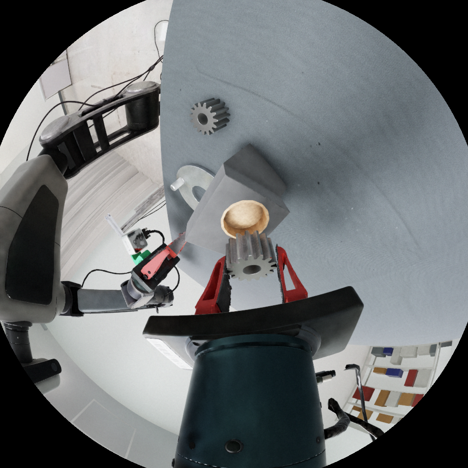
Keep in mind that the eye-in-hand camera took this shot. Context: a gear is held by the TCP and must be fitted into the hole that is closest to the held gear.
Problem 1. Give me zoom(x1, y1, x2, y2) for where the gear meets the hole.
zoom(200, 190, 300, 290)
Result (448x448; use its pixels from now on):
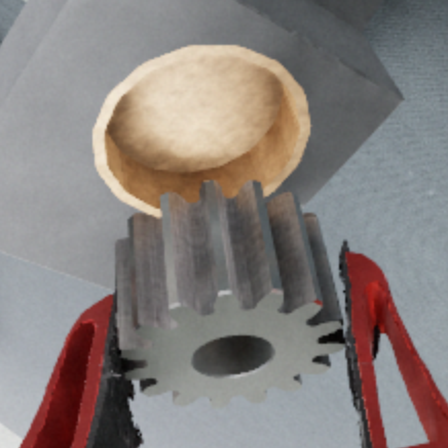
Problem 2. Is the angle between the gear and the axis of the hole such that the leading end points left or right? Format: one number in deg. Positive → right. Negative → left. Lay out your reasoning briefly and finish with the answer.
Leading end at (218, 249)
20 mm back along its center line: (229, 332)
If it were straight, that would be at (237, 325)
The difference has a component of 8.9 px left
At about 5.36 px/mm, that's 8.9 / 5.36 = 1.7 mm
Its tail end leans asin(1.7 / 20) = 5° that way, so its leading end points right
So: 5
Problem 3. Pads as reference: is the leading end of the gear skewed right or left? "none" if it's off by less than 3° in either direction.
none
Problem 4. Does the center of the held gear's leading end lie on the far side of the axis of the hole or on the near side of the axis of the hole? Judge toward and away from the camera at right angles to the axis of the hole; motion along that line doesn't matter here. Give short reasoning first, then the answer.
Leading end at (218, 249), hole at (203, 139)
Gap along the axis ≈ 26.6 mm
Pushed straight in, it lands at (197, 167)
Its miss has a component of 24.8 px to the far side
Scale that way ≈ 3.4 px/mm
Offset = 24.8 / 3.4 = 7.3 mm
So: Far side
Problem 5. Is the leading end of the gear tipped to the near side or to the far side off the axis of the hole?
Near side
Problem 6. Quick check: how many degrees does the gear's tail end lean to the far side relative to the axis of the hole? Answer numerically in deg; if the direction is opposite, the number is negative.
5
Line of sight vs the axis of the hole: 39°
